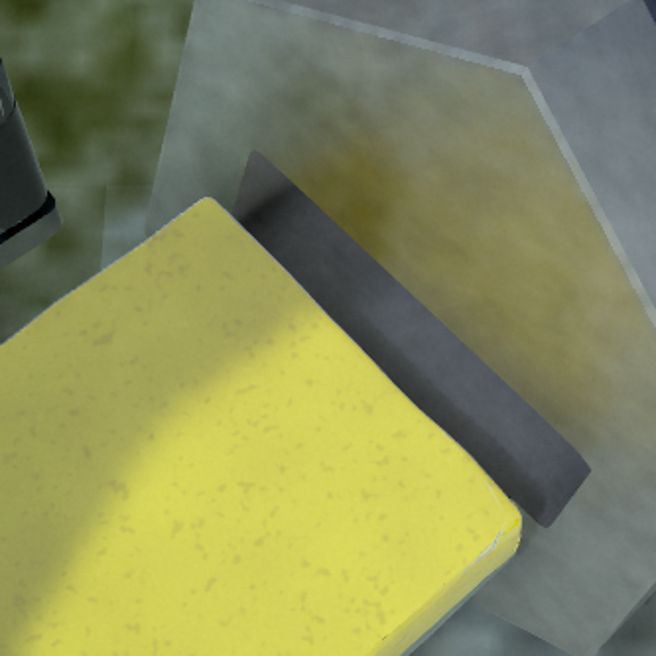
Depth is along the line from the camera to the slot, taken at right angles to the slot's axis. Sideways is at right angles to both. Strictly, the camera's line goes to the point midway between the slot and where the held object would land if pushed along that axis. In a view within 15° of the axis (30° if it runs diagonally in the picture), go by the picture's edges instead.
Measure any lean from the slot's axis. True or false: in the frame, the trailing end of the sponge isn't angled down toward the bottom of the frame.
False
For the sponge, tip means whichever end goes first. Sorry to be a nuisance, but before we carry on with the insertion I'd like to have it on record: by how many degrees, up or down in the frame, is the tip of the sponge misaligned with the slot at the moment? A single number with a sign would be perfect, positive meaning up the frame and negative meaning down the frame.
+2.1°
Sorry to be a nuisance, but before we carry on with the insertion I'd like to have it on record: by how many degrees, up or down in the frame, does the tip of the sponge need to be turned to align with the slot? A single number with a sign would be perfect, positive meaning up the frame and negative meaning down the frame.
-2.1°
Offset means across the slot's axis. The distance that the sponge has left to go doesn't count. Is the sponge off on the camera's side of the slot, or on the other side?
the other side
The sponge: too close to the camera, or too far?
Too far
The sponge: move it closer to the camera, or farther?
Closer
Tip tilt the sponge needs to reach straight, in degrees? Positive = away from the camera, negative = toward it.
+17.2°
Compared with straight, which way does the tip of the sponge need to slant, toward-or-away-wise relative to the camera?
Away from the camera
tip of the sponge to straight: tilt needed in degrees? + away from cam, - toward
+17.2°
